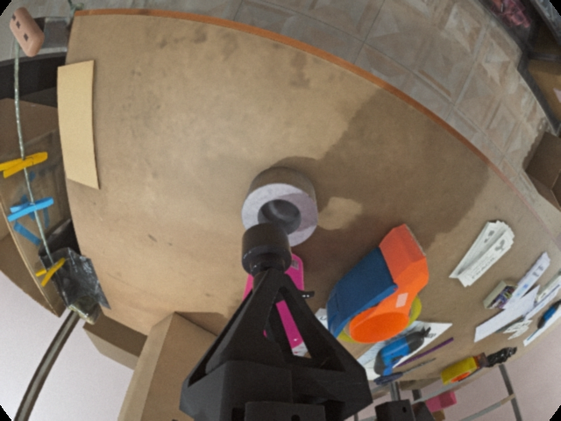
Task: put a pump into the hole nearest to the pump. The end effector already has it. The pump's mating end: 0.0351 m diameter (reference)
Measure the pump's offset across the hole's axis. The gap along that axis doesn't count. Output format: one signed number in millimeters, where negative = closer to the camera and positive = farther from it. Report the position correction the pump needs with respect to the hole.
-5.9
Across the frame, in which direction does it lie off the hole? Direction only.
left
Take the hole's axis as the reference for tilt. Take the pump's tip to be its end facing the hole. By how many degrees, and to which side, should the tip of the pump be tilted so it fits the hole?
10° to the right
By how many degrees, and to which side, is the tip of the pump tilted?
10° to the left
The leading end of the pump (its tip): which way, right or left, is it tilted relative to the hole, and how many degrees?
Left, 10°
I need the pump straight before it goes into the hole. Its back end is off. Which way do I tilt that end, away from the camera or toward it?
Toward the camera.
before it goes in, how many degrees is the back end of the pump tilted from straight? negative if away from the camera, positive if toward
-3°
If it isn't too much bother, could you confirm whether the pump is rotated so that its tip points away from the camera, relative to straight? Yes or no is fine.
No
